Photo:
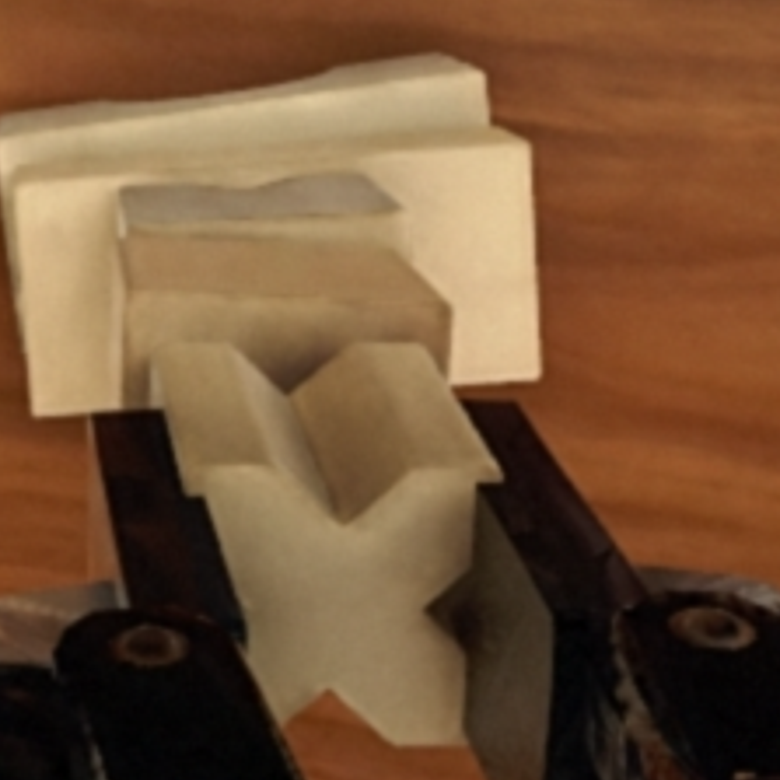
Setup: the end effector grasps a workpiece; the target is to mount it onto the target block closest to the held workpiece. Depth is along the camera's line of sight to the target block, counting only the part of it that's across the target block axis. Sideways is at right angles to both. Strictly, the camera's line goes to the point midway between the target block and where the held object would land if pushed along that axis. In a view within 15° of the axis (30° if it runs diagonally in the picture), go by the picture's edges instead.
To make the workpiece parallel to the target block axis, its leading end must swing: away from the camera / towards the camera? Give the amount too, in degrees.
away, 9.9 degrees
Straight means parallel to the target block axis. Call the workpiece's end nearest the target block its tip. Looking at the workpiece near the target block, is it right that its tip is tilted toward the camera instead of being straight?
Yes
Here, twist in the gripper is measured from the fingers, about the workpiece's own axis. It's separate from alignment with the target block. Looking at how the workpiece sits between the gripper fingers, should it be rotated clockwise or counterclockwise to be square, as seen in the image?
Counterclockwise
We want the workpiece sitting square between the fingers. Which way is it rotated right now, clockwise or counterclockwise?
Right now it's rotated clockwise, by 2.0°.
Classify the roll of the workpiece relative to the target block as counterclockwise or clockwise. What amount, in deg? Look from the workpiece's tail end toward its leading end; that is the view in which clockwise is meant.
counterclockwise, 1.0 degrees
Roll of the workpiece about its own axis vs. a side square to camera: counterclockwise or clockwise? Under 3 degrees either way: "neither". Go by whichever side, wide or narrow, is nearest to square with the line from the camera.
clockwise
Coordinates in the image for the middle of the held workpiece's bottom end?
(281,468)
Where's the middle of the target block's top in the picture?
(281,454)
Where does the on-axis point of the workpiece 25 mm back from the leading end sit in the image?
(336,609)
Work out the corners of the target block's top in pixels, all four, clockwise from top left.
(123,289), (457,301), (436,617), (110,602)
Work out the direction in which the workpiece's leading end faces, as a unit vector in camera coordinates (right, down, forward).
[-0.01, -0.30, 0.95]
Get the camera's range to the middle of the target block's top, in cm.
18.7 cm
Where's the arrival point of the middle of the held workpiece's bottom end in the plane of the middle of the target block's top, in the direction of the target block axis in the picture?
(275,455)
